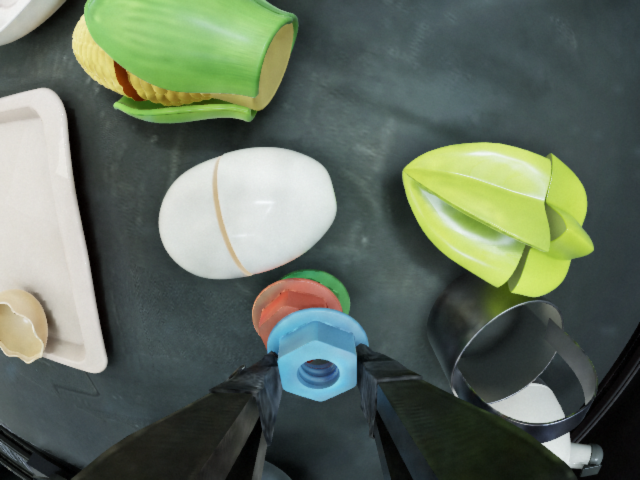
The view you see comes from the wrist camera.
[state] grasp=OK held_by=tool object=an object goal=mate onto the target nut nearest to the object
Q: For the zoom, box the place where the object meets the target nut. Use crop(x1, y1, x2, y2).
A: crop(240, 260, 420, 440)
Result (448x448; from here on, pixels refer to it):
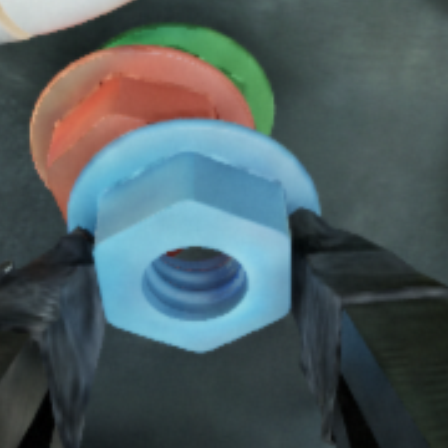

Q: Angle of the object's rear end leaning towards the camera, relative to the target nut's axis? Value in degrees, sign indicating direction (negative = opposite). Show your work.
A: If it were straight, the object would be seen about 40° from end-on
It's seen about 39° from end-on
Its rear end leans 40 - 39 = 1° towards the camera, so its leading end points away from the camera
Final answer: 1

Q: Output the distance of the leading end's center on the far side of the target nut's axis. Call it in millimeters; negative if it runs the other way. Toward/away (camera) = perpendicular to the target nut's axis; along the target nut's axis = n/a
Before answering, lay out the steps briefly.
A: Leading end at (193, 219), target nut at (140, 194)
Gap along the axis ≈ 2.6 mm
Pushed straight on, it lands at (193, 208)
Its miss has a component of 12.1 px away from the camera
Scale that way ≈ 5.53 px/mm
Offset = 12.1 / 5.53 = 2.2 mm
Final answer: 2.2

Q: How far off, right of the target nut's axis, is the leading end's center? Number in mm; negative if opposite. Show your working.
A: Leading end at (193, 219), target nut at (140, 194)
Gap along the axis ≈ 2.6 mm
Pushed straight on, it lands at (193, 208)
Its miss has a component of 53.2 px right
Scale that way ≈ 7.22 px/mm
Offset = 53.2 / 7.22 = 7.4 mm
Final answer: 7.4

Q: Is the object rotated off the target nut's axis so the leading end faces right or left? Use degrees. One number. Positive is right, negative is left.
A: 0

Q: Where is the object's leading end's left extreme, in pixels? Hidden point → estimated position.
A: (68, 215)

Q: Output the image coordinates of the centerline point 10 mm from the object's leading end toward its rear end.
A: (194, 268)

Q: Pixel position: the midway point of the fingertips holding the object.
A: (195, 244)

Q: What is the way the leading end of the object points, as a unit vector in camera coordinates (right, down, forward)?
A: [-0.02, -0.33, 0.94]

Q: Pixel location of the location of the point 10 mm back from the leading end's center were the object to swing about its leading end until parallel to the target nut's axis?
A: (195, 269)

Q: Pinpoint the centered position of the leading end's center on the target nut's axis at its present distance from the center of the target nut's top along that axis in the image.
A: (139, 206)
